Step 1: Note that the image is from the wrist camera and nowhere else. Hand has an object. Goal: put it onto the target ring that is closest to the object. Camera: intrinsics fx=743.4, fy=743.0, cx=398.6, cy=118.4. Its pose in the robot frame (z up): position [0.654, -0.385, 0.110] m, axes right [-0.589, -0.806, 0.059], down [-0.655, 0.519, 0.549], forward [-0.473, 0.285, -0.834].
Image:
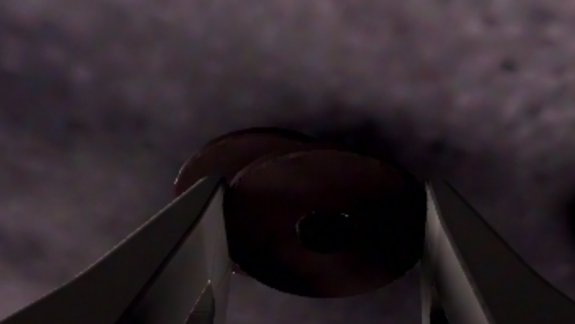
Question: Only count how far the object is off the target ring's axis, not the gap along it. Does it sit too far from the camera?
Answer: No.
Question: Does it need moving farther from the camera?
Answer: Yes.
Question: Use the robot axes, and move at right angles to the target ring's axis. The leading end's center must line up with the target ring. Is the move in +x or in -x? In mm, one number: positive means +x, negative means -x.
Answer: 0.3
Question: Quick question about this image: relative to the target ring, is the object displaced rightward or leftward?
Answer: It's displaced rightward.
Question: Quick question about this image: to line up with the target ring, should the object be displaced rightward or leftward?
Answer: It should be displaced leftward.
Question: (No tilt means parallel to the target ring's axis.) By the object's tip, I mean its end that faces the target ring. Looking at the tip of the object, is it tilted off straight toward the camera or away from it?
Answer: Toward
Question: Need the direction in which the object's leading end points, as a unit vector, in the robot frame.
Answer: [0.07, -0.07, -1.00]
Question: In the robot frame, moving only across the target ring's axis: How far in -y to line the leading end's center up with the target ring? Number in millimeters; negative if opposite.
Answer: -11.5
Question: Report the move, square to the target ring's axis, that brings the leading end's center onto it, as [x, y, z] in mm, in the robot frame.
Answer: [0.3, 11.5, 0.0]
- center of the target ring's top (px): (268, 212)
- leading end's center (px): (326, 220)
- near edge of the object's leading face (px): (336, 140)
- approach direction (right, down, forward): [-0.06, -0.55, 0.83]
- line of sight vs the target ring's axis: 40.8°
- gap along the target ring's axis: 9.9 mm
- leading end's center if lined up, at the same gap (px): (262, 258)
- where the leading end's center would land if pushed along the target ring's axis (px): (328, 177)
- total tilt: 5.5°
